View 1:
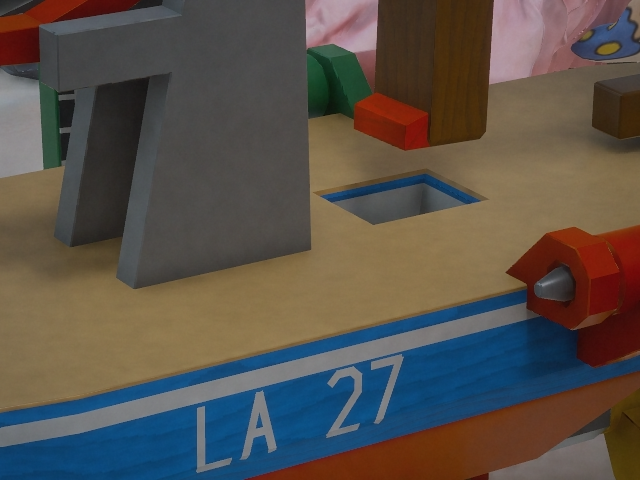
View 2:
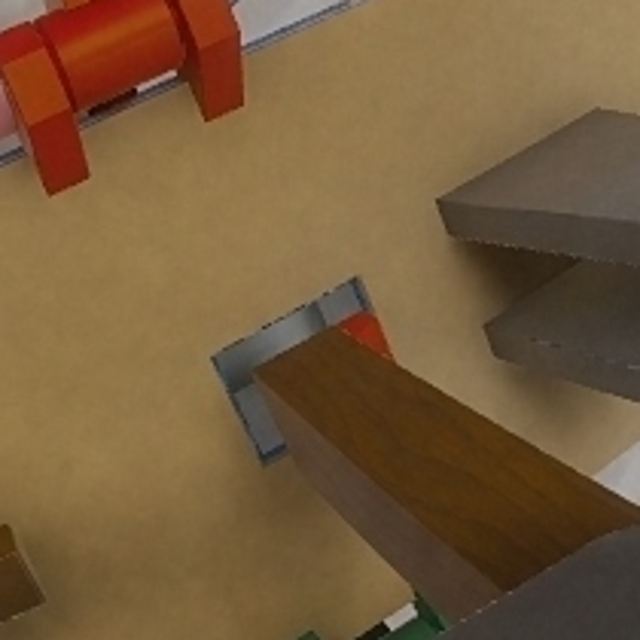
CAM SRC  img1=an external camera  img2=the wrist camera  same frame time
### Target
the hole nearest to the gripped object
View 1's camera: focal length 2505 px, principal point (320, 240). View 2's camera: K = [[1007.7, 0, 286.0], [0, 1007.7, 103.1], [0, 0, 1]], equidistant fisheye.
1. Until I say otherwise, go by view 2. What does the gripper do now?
Tilt the gripped object's back end 3° up in the image, pivoting on its leading end. Shift the gripped object 3.3 mm right and 1.1 mm down in the image. Then slide it straight in.
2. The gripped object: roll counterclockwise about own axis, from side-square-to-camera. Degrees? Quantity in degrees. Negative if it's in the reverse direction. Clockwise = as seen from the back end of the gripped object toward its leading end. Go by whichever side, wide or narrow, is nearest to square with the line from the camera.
-25
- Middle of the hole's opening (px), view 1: (400, 195)
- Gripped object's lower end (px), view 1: (417, 134)
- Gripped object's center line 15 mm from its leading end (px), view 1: (420, 69)
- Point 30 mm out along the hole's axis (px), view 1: (404, 69)
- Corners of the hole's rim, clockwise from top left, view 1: (313, 192), (426, 168), (488, 199), (373, 224)
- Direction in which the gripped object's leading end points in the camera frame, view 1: [-0.04, 0.95, 0.31]
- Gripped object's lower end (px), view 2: (328, 388)
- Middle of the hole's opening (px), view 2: (311, 372)
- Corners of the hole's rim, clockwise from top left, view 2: (210, 356), (358, 275), (404, 384), (264, 467)
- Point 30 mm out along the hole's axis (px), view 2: (386, 415)
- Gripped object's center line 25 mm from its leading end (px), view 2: (392, 437)
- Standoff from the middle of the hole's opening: 15.0 mm
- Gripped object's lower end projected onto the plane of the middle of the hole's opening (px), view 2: (295, 368)
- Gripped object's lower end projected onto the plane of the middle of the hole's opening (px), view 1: (415, 196)
